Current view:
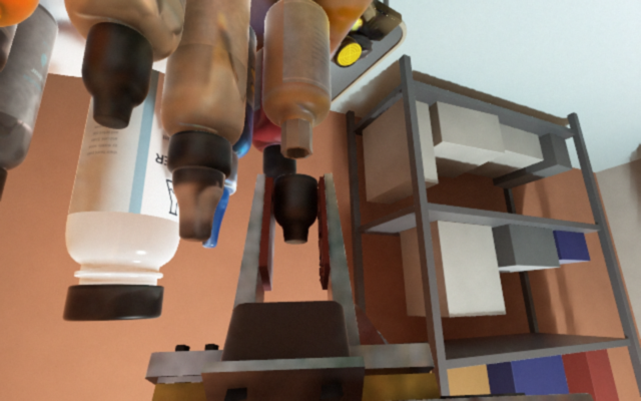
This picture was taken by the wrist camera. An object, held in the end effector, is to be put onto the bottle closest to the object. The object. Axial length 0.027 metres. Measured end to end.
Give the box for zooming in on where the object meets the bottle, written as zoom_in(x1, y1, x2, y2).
zoom_in(220, 100, 380, 260)
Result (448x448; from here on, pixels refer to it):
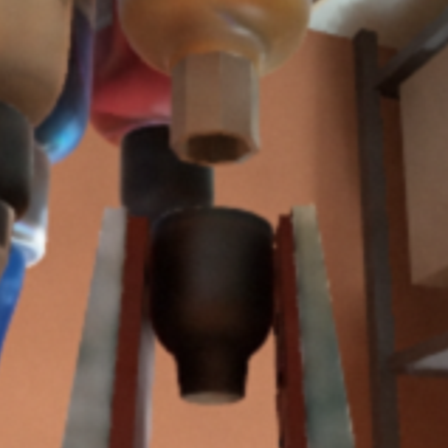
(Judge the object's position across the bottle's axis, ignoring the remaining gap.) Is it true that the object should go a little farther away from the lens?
Yes
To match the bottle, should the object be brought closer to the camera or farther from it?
Farther
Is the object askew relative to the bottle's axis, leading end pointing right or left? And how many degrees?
0°
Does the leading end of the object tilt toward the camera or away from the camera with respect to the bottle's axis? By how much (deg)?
Away, 3°
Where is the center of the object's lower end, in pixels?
(212,229)
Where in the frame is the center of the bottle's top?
(215,148)
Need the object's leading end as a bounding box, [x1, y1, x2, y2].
[150, 204, 274, 252]
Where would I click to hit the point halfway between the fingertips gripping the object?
(212,258)
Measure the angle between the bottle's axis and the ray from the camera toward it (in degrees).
65°
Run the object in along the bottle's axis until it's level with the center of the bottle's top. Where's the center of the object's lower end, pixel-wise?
(212,136)
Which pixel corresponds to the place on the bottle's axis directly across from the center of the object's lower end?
(215,240)
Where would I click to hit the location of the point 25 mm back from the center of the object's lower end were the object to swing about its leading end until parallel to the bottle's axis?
(212,386)
